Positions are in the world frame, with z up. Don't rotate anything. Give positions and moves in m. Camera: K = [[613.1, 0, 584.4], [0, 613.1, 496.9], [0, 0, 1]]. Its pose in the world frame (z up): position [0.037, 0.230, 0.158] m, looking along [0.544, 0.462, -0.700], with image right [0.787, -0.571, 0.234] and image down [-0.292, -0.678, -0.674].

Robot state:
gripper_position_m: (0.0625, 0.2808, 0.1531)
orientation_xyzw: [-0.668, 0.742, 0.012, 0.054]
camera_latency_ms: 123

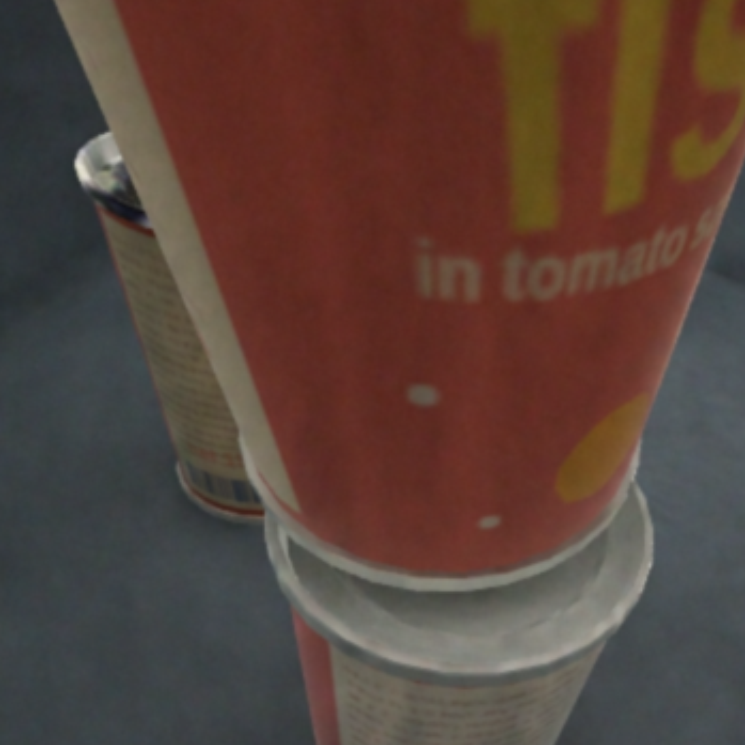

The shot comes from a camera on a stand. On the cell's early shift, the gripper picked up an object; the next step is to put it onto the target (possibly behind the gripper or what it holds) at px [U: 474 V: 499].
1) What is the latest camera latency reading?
123 ms
